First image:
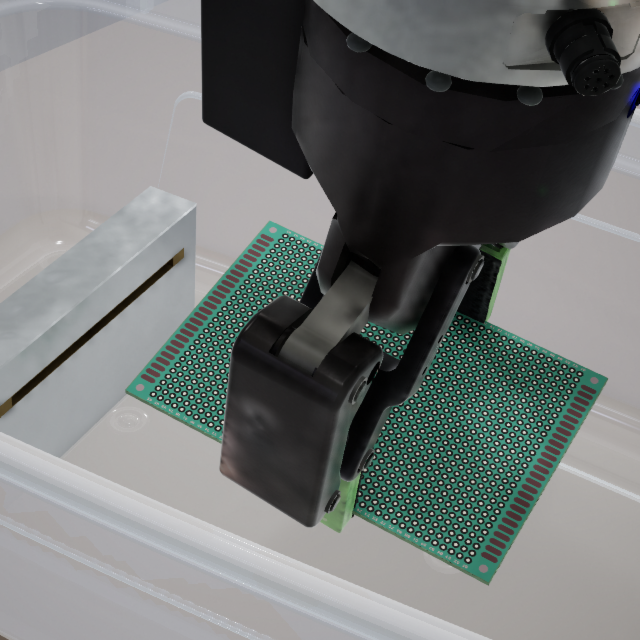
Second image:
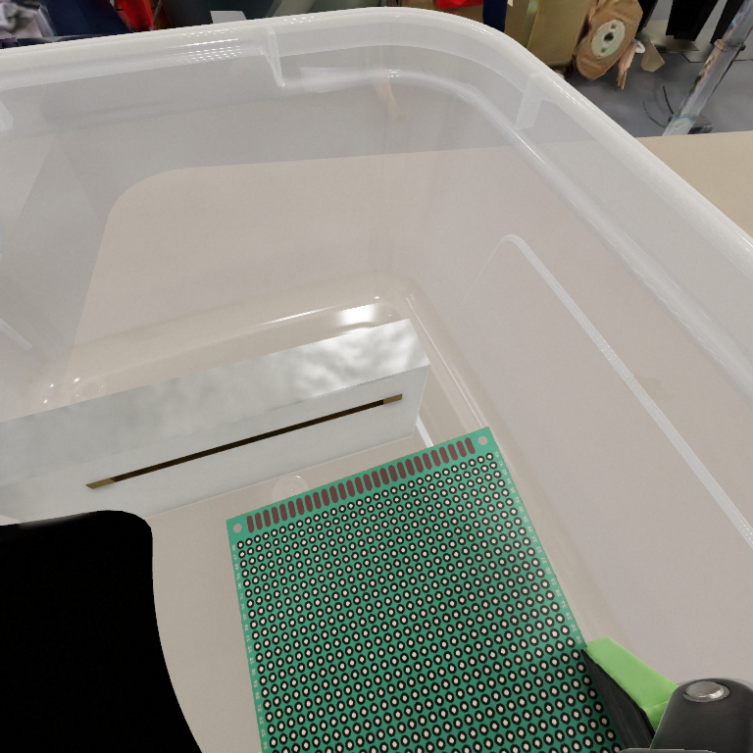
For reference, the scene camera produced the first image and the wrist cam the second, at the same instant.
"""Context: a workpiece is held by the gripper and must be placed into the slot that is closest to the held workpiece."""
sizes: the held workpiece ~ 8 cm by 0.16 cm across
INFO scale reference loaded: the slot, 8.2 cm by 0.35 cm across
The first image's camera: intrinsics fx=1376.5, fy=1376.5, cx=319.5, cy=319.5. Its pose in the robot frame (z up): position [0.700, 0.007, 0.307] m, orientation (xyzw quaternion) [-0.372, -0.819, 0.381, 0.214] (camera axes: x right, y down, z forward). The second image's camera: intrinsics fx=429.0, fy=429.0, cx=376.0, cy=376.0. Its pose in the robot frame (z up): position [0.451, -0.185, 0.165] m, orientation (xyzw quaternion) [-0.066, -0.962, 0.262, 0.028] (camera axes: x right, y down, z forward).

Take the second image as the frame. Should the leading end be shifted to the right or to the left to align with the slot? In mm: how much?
25 mm left
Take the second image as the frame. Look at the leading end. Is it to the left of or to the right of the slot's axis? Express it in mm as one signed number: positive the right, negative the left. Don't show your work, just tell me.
25
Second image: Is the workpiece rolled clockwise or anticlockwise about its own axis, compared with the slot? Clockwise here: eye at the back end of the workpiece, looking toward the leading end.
Anticlockwise
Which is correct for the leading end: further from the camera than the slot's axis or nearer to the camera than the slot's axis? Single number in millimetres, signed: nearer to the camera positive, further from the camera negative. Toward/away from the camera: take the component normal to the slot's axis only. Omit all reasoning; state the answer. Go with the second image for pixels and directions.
3
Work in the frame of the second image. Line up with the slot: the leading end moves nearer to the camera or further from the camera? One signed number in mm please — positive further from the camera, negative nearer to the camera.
3
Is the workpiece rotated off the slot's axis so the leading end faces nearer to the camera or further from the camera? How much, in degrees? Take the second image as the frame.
4.7° nearer
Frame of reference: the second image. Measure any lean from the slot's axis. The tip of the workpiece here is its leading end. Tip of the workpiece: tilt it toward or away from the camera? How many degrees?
Away, 4.7°
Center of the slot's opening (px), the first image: (98, 326)
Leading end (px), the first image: (200, 302)
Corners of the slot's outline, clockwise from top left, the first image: (11, 397), (173, 257), (173, 266), (12, 406)
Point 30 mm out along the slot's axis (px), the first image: (180, 362)
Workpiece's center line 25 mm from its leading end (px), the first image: (268, 336)
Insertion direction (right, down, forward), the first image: [-0.87, -0.35, 0.34]
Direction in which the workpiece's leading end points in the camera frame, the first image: [-0.86, -0.42, 0.30]
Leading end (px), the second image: (356, 474)
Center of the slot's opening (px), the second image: (255, 438)
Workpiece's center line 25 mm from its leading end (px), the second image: (382, 564)
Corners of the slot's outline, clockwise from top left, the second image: (109, 478), (383, 399), (383, 404), (115, 482)
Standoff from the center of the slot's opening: 21 mm
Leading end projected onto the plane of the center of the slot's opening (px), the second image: (336, 412)
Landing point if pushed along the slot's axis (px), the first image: (146, 280)
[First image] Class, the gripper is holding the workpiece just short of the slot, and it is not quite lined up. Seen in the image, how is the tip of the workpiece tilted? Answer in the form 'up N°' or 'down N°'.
up 4.0°
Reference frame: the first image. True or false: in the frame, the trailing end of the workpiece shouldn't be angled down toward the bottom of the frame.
True
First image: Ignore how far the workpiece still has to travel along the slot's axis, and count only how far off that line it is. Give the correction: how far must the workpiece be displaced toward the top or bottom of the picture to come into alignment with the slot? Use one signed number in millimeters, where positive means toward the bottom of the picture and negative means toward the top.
+19 mm
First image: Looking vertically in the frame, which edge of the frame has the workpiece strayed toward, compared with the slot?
The top edge
